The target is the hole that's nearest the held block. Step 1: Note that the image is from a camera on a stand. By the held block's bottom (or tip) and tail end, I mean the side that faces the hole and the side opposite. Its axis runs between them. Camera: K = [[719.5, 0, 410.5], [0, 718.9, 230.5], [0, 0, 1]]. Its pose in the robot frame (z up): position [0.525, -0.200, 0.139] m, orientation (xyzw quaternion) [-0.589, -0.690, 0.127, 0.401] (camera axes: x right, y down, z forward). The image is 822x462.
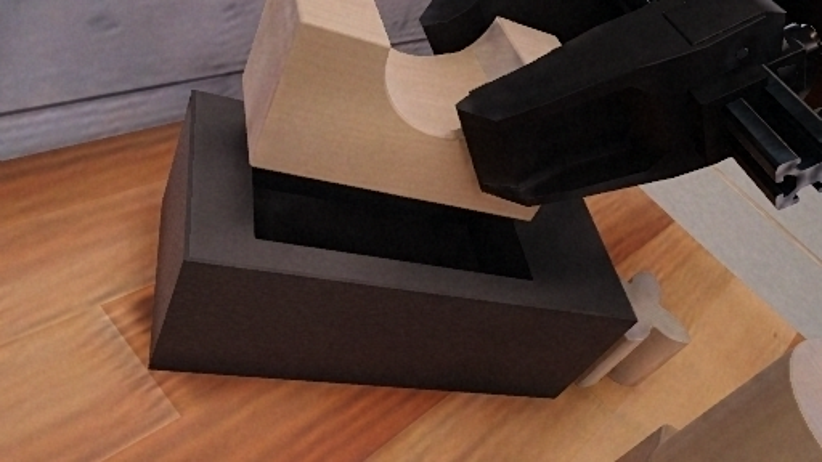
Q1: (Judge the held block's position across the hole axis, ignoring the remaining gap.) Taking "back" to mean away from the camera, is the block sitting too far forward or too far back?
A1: too far forward
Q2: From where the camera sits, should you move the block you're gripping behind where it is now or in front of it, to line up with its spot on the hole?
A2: Behind
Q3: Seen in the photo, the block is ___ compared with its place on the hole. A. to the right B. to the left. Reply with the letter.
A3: B
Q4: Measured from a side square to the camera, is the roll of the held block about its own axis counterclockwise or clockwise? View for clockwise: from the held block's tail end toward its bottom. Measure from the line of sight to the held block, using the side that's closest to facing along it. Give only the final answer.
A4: Counterclockwise
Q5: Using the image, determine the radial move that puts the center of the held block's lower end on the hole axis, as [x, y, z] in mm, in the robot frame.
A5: [-0.3, 7.1, 0.0]
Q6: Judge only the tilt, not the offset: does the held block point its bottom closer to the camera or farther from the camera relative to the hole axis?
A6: Closer
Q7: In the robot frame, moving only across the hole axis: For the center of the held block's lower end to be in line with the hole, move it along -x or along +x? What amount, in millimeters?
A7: 0 mm
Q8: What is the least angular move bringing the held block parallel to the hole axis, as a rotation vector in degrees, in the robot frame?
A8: [0, 5, 0]
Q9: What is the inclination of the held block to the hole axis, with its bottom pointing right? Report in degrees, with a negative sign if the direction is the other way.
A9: 2
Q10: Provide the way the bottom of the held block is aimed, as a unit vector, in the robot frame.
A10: [0.09, 0.00, -1.00]
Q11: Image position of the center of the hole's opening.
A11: (394, 205)
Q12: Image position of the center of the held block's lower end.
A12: (388, 152)
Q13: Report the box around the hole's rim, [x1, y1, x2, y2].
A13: [250, 126, 533, 280]
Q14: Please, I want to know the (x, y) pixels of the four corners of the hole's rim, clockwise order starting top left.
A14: (250, 126), (498, 180), (533, 280), (254, 238)
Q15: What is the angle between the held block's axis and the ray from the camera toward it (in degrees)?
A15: 59 degrees
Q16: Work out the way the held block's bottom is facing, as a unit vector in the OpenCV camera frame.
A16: [-0.40, 0.71, 0.58]
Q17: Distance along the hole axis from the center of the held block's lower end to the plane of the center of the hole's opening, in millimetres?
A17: 14 mm
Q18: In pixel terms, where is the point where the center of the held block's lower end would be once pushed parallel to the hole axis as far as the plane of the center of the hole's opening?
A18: (364, 196)
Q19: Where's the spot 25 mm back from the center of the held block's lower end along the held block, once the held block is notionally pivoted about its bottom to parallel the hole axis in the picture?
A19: (440, 54)
